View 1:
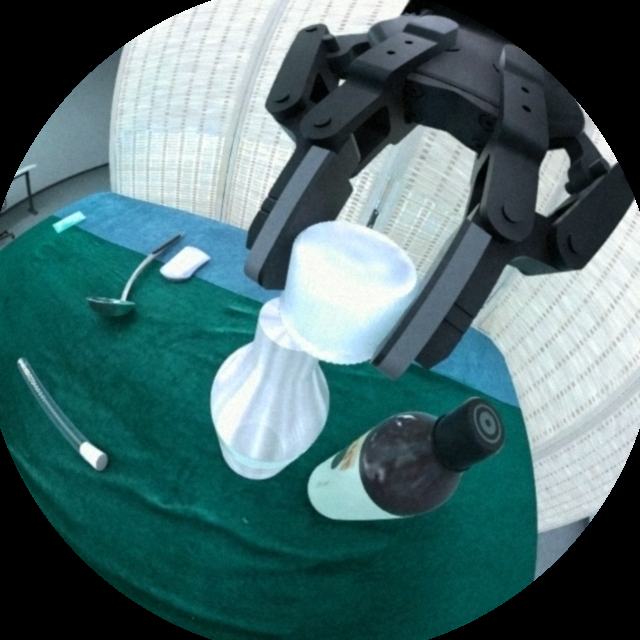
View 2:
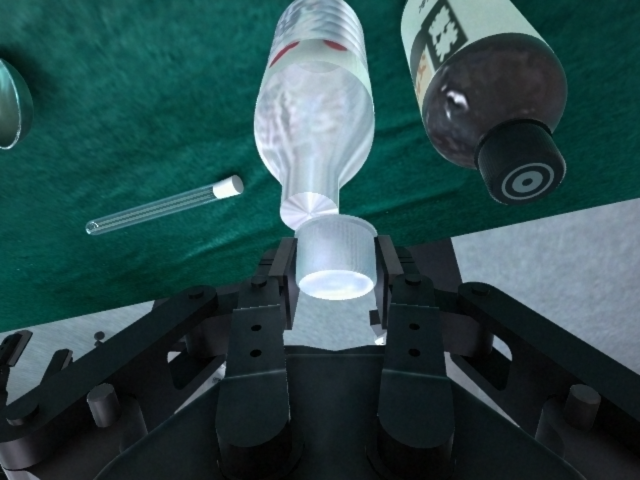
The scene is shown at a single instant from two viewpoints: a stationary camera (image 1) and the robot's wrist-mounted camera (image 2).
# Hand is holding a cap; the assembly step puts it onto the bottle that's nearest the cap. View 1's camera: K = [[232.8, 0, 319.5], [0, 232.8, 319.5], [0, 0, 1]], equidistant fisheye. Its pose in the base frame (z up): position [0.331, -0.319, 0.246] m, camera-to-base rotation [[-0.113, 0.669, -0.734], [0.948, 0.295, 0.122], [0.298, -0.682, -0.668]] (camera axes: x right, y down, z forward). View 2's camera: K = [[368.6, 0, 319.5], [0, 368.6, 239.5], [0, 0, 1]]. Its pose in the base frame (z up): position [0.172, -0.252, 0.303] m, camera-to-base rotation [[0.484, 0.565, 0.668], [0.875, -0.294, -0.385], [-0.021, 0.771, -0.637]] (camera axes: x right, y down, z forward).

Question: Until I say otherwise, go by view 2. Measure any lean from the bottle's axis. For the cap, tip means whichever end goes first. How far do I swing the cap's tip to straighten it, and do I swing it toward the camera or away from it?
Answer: 9°, away from the camera
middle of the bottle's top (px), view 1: (296, 320)
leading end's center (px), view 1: (337, 312)
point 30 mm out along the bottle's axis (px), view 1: (322, 245)
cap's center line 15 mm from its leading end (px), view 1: (352, 274)
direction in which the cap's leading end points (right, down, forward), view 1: [-0.21, 0.60, 0.77]
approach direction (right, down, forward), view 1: [-0.30, 0.68, 0.67]
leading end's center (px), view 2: (335, 237)
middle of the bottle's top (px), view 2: (309, 214)
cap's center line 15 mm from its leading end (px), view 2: (335, 269)
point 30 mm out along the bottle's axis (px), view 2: (306, 269)
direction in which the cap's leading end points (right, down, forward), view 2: [0.02, -0.86, 0.51]
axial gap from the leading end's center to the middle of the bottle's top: 13 mm
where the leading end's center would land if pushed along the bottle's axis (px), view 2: (335, 214)
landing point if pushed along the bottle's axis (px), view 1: (323, 340)
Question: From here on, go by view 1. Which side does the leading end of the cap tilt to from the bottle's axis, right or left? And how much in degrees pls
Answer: right, 3°
